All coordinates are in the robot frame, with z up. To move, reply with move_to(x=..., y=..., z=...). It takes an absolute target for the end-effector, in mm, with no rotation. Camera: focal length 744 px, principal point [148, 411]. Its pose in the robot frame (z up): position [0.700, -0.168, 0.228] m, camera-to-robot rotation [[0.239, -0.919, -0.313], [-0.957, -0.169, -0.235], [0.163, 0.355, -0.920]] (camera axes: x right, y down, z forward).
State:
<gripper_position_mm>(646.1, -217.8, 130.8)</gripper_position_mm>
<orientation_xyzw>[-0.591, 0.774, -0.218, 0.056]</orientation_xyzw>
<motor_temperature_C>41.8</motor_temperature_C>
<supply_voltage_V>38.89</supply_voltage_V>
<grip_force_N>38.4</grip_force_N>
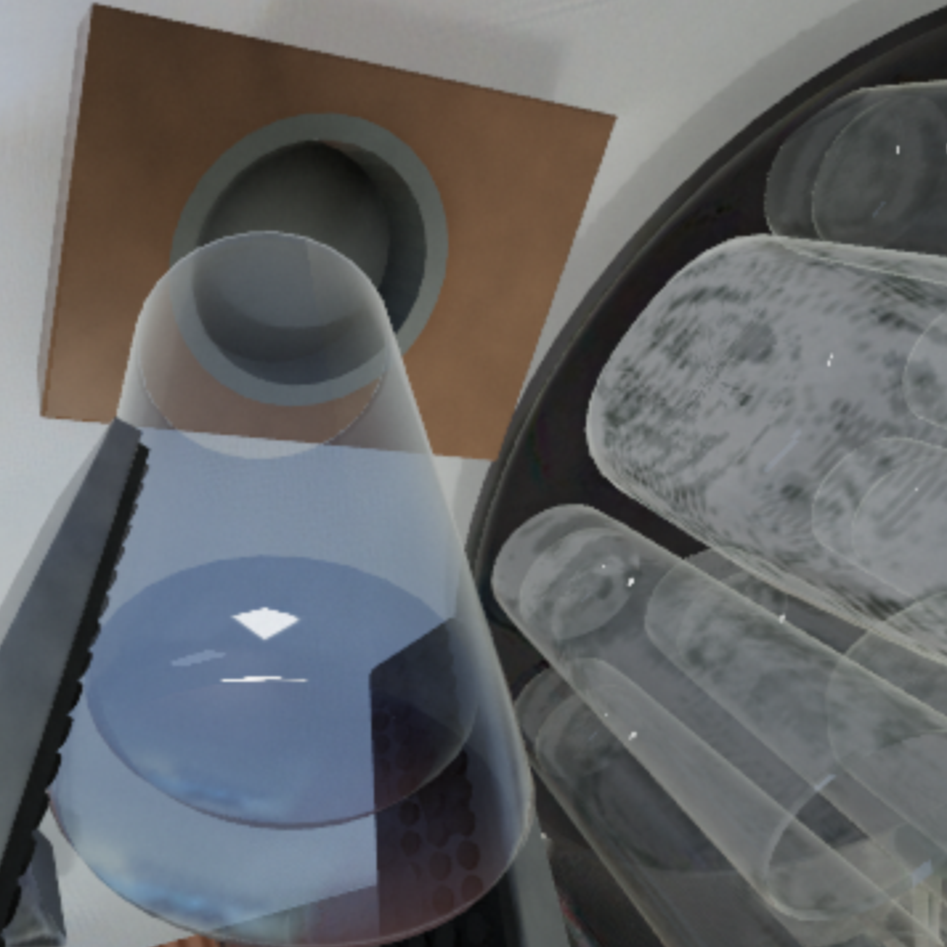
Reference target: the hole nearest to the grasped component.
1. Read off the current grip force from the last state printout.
38.4 N
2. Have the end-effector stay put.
move_to(x=646.1, y=-217.8, z=130.8)
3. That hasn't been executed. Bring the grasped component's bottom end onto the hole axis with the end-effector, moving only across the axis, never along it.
move_to(x=667.8, y=-230.6, z=130.8)
